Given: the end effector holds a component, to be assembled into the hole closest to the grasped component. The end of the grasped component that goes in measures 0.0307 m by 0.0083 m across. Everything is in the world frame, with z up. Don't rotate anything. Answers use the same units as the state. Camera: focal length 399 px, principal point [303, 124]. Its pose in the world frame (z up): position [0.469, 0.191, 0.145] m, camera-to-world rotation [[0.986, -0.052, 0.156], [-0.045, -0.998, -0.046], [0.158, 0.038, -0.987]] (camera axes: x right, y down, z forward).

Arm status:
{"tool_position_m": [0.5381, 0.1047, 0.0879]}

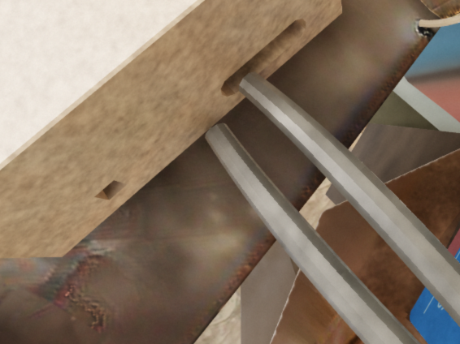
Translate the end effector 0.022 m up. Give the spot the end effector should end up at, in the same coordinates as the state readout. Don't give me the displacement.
[0.5381, 0.1047, 0.1099]
